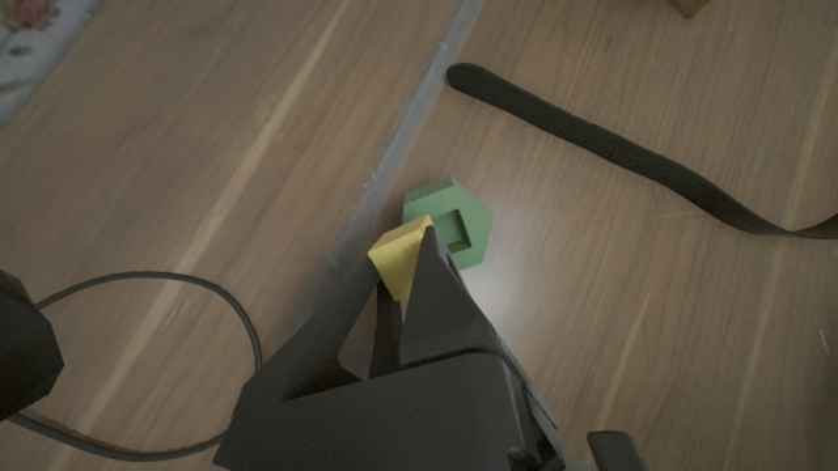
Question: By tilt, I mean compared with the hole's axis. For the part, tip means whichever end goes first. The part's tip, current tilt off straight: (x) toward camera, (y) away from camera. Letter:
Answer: y
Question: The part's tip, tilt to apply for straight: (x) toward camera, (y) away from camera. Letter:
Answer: x
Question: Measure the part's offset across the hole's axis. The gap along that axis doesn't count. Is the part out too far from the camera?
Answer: No
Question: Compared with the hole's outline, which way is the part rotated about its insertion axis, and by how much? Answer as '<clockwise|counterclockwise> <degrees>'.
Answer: counterclockwise 6
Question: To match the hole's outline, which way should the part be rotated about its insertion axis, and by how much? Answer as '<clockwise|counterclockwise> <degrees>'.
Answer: clockwise 6
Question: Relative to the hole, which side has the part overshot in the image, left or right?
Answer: Left
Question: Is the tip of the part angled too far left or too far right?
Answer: Too far right
